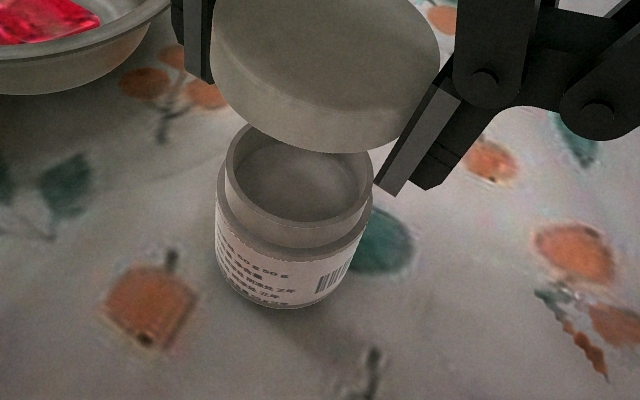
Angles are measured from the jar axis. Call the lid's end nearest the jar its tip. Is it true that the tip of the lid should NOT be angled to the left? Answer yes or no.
yes
